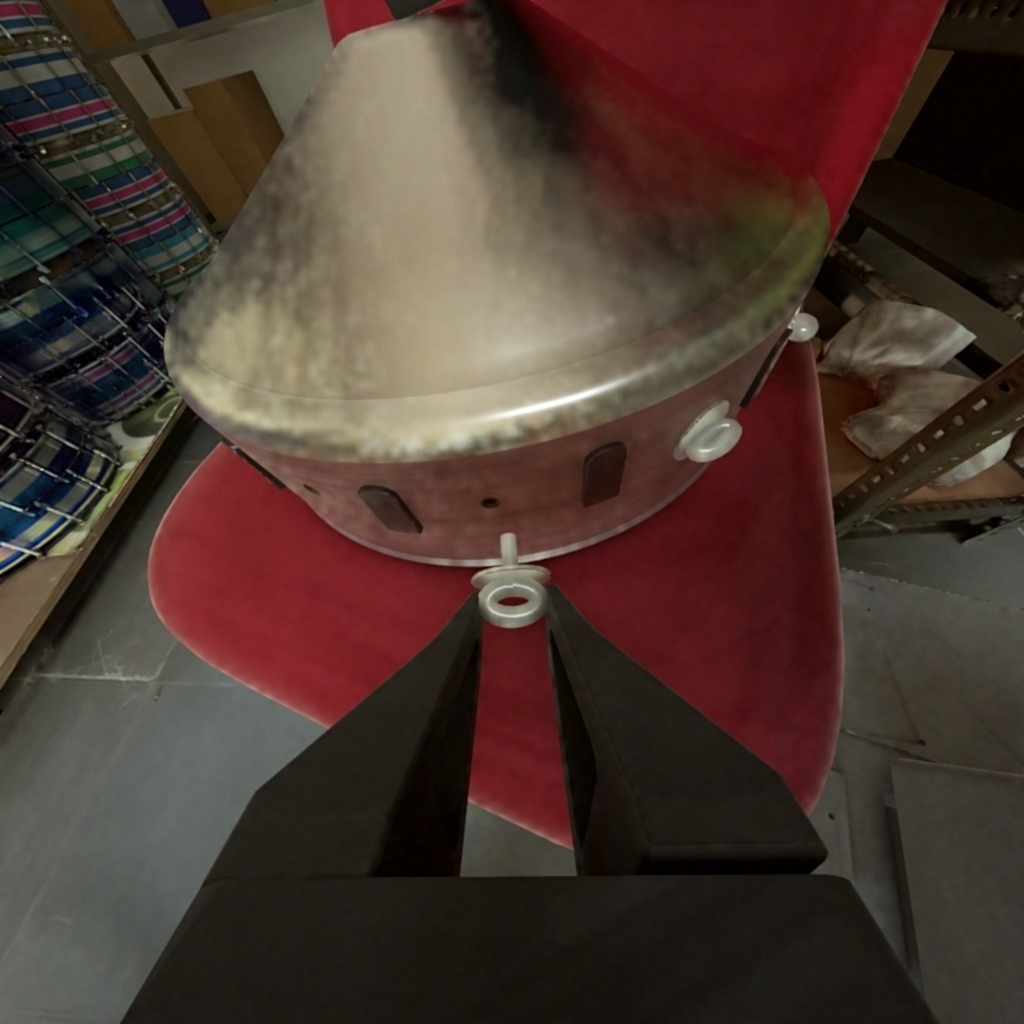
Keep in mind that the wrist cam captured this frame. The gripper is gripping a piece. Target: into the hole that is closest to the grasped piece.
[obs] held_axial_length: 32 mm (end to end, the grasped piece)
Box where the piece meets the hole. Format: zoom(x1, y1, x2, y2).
zoom(430, 470, 610, 650)
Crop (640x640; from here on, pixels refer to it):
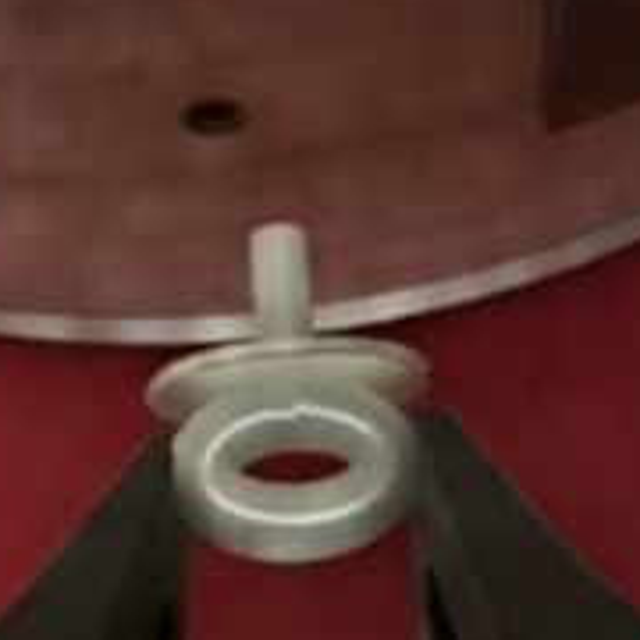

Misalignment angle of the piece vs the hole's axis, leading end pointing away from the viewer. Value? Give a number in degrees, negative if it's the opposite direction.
-5

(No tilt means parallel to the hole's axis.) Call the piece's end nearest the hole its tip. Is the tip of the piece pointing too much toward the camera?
Yes

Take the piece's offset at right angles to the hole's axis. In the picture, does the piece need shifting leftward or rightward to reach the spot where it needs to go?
It needs shifting leftward.

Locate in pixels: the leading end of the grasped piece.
(277, 235)

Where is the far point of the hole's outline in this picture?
(215, 135)

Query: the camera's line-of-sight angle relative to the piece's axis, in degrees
67°

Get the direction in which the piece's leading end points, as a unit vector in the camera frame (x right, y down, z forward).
[-0.08, -0.89, 0.45]

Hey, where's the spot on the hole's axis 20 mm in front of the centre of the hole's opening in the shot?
(220, 287)

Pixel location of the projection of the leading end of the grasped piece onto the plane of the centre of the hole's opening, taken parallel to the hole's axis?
(269, 117)

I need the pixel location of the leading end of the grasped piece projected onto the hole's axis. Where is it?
(218, 238)
